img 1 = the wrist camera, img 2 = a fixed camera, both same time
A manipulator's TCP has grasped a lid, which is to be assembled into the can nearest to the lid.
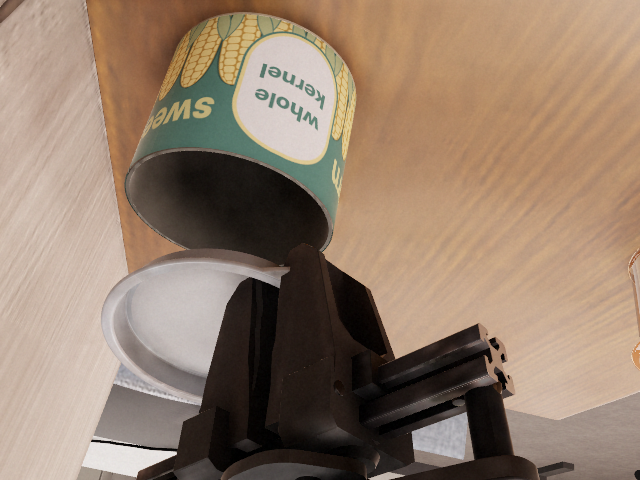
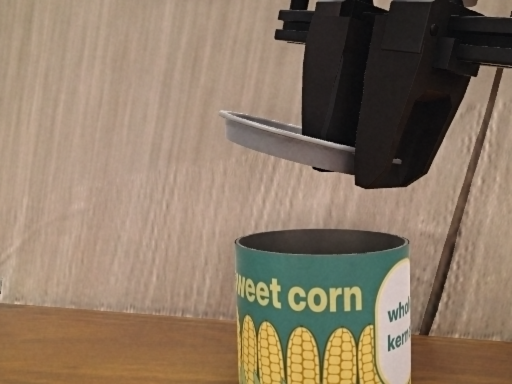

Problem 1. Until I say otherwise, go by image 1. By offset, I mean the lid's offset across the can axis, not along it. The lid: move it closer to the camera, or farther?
Closer
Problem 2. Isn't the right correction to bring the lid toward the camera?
Yes
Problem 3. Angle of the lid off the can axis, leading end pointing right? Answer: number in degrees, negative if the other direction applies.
-1
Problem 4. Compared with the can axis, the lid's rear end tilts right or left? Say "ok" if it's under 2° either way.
ok
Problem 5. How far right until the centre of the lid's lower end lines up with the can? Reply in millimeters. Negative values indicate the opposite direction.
-7.4
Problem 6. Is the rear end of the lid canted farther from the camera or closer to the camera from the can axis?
closer
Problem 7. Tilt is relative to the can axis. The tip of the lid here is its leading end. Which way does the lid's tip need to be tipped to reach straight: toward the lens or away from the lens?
Toward the lens, by 17°.
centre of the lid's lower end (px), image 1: [226, 320]
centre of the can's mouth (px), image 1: [229, 215]
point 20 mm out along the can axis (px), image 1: [213, 272]
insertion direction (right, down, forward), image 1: [0.16, -0.85, 0.49]
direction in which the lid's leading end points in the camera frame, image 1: [0.07, -0.69, 0.72]
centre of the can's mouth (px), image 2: [320, 240]
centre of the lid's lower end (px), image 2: [303, 155]
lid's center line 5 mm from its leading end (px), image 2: [307, 142]
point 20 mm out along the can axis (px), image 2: [318, 187]
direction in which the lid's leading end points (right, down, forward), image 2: [-0.24, 0.96, 0.18]
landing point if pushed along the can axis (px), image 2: [305, 243]
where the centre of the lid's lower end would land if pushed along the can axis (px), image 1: [251, 226]
